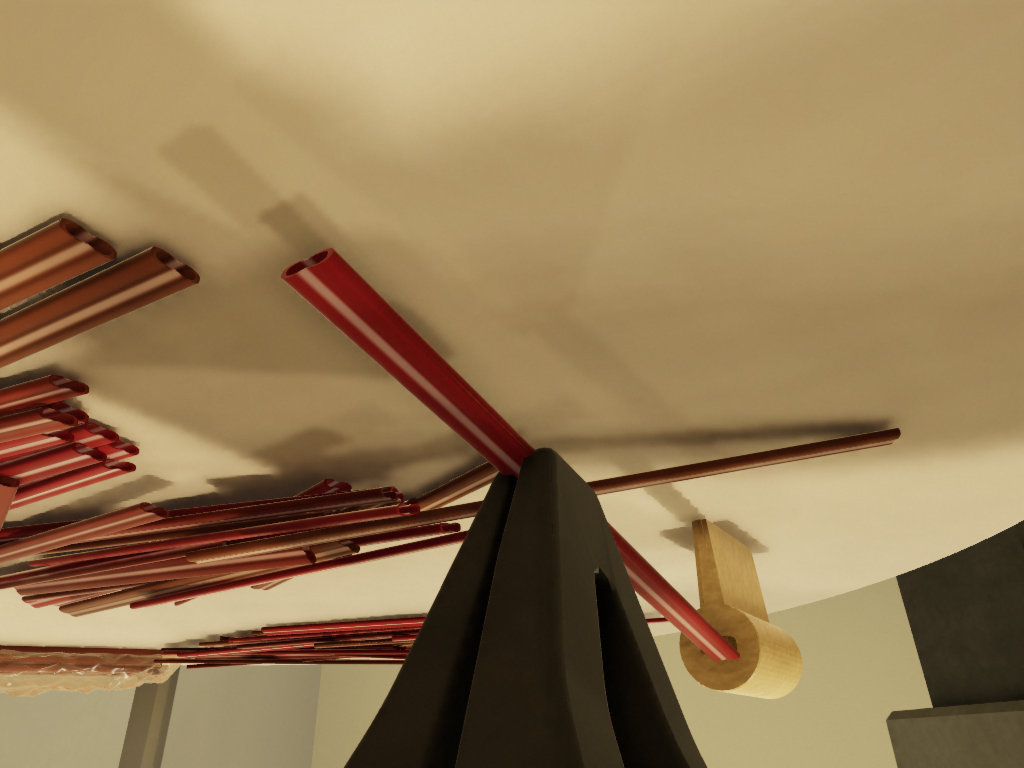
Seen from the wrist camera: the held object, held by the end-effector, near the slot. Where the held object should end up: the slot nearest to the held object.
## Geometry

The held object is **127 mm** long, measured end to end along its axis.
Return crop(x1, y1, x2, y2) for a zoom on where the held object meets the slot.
crop(660, 580, 810, 730)
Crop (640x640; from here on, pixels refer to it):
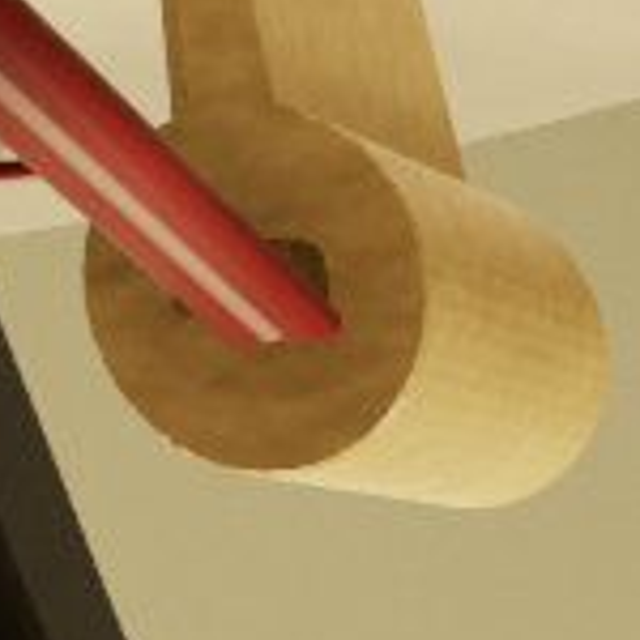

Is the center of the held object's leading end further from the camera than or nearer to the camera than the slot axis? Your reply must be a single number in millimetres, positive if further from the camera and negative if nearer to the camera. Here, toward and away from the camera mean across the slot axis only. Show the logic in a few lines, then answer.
Leading end at (279, 324), slot at (248, 282)
Gap along the axis ≈ 4.3 mm
Pushed straight in, it lands at (307, 332)
Its miss has a component of 67.5 px nearer to the camera
Scale that way ≈ 19.78 px/mm
Offset = 67.5 / 19.78 = 3.4 mm
Final answer: -3.4

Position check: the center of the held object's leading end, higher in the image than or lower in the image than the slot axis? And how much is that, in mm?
1.6 mm lower

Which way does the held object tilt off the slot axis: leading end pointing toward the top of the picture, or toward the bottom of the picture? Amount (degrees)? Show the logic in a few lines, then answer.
Leading end at (279, 324)
30 mm back along its center line: (80, 137)
If it were straight, that would be at (46, 260)
The difference has a component of 127.8 px toward the top of the picture
At about 24.42 px/mm, that's 127.8 / 24.42 = 5.2 mm
Its rear end leans asin(5.2 / 30) = 10° that way, so its leading end points toward the bottom of the picture
Final answer: 10° down

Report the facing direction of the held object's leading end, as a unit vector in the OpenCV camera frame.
[0.50, 0.54, 0.68]

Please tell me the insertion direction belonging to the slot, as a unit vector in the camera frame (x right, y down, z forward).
[0.56, 0.38, 0.73]
